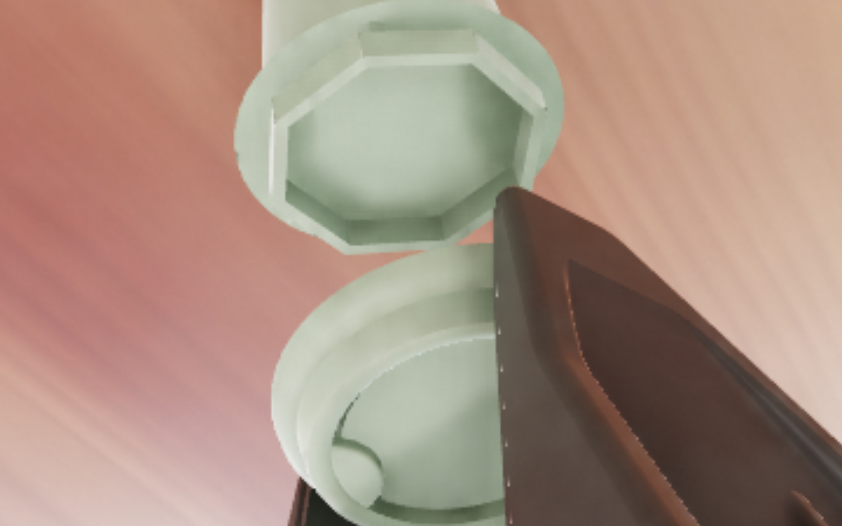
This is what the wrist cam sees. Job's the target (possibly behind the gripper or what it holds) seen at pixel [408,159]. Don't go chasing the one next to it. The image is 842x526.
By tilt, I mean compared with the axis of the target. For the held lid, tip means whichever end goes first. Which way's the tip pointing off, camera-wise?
Away from the camera.
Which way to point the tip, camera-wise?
Toward the camera.
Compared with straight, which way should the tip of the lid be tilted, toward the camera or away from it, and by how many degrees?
Toward the camera, 3.8°
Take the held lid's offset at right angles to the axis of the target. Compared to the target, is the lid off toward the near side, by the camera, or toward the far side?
Toward the far side, 8.6 mm.
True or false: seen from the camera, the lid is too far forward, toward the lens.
False
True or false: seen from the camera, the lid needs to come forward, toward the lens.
True
